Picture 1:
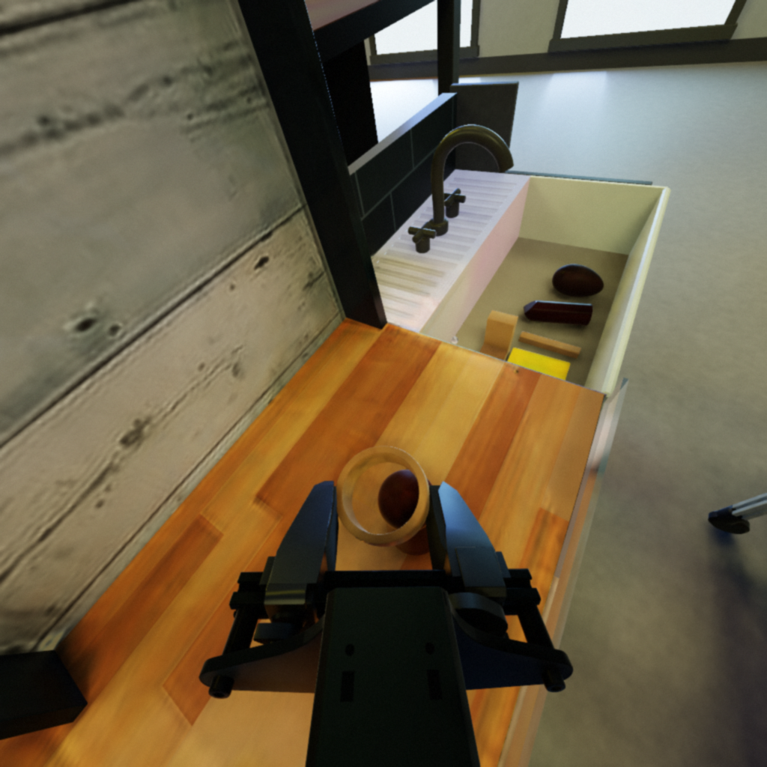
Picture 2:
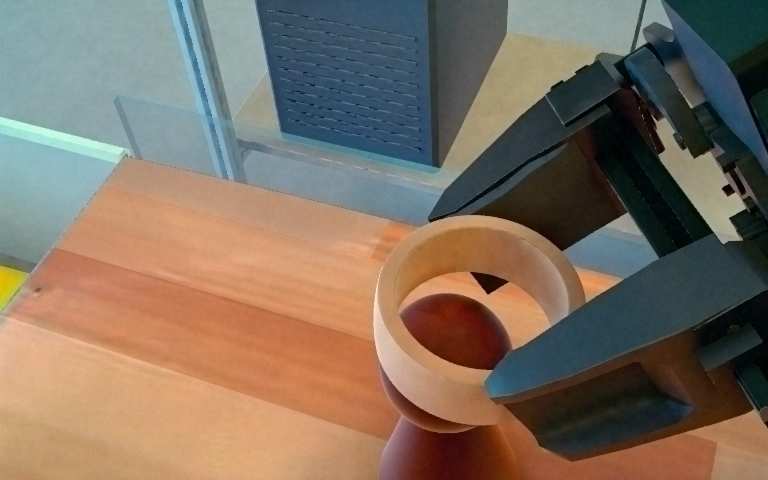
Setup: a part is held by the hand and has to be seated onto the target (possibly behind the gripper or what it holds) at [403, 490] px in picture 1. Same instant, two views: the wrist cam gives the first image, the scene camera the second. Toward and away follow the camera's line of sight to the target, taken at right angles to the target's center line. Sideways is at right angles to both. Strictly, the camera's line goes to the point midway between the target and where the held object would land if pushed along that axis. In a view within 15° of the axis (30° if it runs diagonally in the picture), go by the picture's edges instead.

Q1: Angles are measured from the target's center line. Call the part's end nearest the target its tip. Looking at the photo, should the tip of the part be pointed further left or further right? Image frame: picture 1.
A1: It should be pointed further left.
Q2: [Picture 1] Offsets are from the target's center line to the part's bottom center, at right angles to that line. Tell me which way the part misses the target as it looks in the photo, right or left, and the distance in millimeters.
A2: Left, 9 millimeters
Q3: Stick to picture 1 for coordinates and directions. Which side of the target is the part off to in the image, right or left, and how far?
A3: Left, 9 mm
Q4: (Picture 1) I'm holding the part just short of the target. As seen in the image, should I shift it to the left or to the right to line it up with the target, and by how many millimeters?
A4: To the right, 9 mm
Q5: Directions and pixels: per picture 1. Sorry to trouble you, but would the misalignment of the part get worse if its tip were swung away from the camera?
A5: Yes
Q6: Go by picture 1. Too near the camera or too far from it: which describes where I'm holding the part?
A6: Too near the camera.
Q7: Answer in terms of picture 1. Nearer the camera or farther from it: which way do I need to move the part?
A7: Farther from it.
